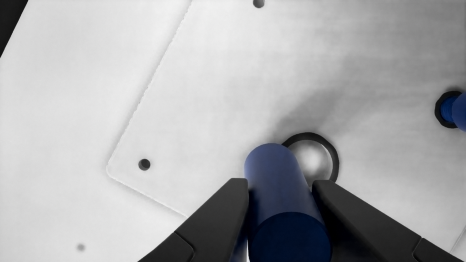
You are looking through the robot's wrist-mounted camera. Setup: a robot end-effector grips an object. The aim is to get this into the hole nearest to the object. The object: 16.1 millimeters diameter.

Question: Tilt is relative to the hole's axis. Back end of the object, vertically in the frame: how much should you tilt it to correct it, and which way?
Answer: 8°, up
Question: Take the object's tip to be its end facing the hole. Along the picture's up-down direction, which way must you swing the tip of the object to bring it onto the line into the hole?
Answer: Downward
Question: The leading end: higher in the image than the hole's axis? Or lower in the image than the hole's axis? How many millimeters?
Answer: Higher, 0.9 mm
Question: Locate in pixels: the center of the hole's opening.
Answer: (306, 166)
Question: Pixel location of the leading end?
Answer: (270, 168)
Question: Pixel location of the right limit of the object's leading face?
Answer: (298, 169)
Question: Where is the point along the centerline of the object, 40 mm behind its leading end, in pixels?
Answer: (285, 229)
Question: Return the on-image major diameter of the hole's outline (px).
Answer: 54 px
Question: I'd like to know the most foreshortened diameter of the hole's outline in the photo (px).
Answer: 53 px
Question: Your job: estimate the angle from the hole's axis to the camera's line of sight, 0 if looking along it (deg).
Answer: 14 degrees
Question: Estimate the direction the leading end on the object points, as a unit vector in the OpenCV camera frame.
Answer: [0.01, -0.24, 0.97]
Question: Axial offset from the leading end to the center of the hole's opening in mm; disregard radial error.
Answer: Unclear from nearly end-on: roughly 3 to 18 mm. A side view would settle it.
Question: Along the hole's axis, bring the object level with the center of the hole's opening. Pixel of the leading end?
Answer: (268, 163)
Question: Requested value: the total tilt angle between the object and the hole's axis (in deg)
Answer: 8 degrees
